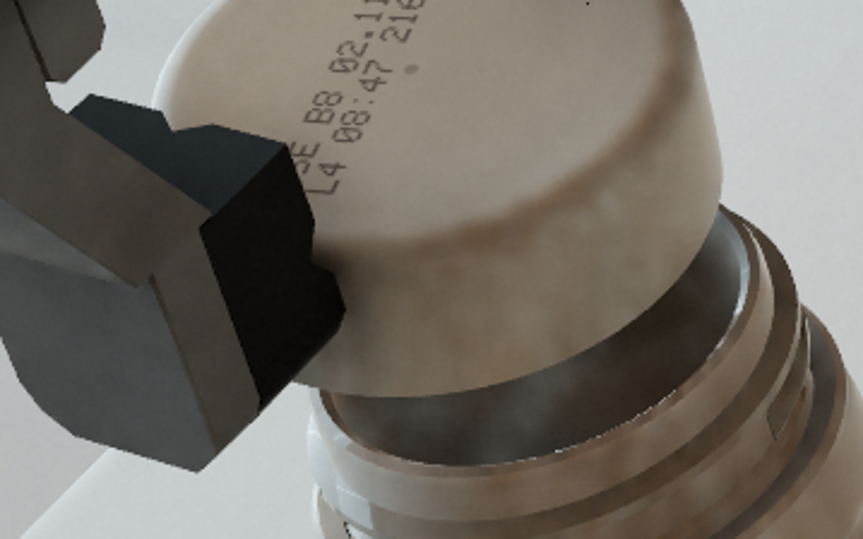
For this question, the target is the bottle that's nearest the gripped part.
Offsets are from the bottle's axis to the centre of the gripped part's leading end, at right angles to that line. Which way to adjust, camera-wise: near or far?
Near.

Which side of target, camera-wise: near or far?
Far.

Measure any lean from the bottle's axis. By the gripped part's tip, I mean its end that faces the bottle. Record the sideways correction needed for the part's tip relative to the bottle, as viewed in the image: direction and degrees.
Right, 5.1°

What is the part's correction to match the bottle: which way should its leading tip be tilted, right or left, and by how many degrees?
Right, 5.1 degrees

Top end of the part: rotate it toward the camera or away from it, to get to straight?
Away

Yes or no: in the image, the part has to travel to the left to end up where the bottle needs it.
No

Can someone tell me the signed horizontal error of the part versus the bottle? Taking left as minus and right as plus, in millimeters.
-2.7 mm

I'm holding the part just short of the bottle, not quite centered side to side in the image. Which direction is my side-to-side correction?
Rightward.
